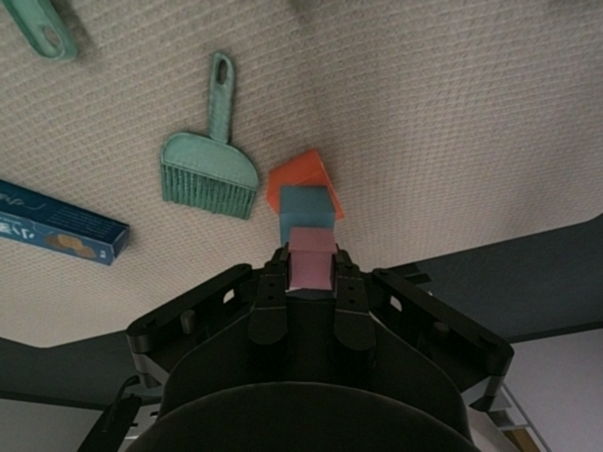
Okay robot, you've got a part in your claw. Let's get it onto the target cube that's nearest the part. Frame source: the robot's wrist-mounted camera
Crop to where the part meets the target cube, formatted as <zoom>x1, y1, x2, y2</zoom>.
<zoom>260, 180, 380, 300</zoom>
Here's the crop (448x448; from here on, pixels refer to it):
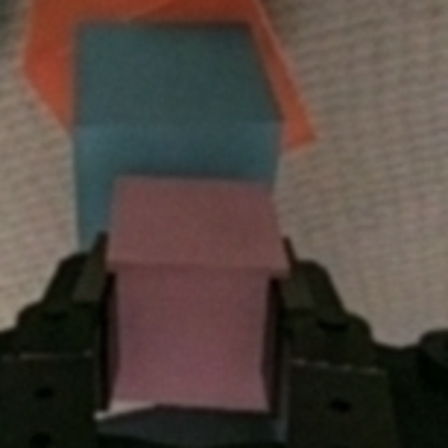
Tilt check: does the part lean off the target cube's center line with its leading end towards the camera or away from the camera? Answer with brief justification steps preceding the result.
If it were straight, the part would be seen about 46° from end-on
It's seen about 32° from end-on
Its rear end leans 46 - 32 = 14° towards the camera, so its leading end points away from the camera
So: away
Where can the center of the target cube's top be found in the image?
(174, 203)
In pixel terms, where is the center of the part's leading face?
(191, 244)
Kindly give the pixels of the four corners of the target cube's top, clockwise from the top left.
(69, 125), (287, 120), (261, 268), (78, 274)
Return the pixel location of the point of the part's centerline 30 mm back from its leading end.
(189, 323)
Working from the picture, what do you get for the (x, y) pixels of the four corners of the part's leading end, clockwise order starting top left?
(116, 175), (271, 179), (260, 308), (119, 302)
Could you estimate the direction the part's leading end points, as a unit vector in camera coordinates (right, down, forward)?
[0.06, -0.44, 0.90]
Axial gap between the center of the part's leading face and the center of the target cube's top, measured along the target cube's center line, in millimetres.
15.0 mm
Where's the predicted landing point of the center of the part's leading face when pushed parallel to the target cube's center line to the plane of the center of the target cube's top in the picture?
(184, 201)
